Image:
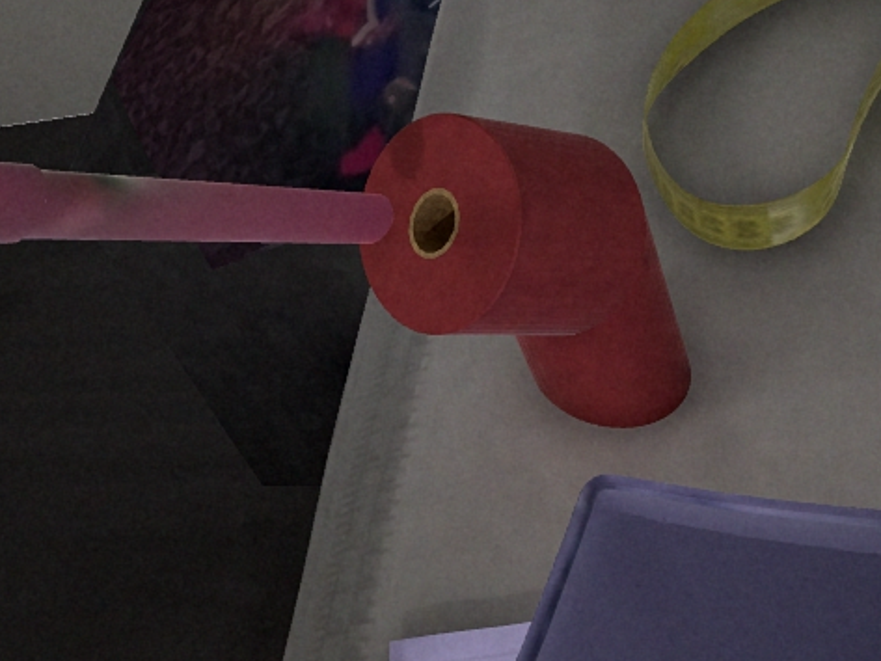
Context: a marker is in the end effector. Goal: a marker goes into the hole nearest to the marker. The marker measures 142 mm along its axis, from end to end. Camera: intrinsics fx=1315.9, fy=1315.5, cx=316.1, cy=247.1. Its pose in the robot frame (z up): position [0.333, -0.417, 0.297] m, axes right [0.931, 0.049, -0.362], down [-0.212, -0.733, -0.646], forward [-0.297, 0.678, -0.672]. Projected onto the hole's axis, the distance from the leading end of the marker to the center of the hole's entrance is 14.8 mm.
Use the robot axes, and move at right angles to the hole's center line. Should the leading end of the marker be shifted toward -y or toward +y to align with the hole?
-y

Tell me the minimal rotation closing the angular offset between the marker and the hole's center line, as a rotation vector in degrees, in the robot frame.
[-4, -8, -8]

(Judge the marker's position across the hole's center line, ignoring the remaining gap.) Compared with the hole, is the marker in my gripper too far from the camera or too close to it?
It's too far from the camera.

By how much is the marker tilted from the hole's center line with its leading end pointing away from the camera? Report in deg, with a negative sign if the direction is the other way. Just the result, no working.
+12

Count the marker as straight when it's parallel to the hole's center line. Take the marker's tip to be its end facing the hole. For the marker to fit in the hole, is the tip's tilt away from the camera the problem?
Yes

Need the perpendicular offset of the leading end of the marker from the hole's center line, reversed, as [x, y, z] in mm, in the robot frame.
[1.4, -1.1, 0.3]

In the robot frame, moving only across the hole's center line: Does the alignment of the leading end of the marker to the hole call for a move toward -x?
No

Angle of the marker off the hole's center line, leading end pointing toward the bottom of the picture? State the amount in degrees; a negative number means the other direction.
-1

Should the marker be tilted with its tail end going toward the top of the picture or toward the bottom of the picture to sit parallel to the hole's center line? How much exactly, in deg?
1° up

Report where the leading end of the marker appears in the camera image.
[381, 218]

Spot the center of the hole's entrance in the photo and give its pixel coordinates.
[433, 223]

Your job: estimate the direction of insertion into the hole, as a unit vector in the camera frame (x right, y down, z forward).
[0.75, 0.05, 0.66]

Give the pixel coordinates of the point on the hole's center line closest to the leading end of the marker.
[387, 219]

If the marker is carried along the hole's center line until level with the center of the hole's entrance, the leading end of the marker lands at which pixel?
[427, 222]
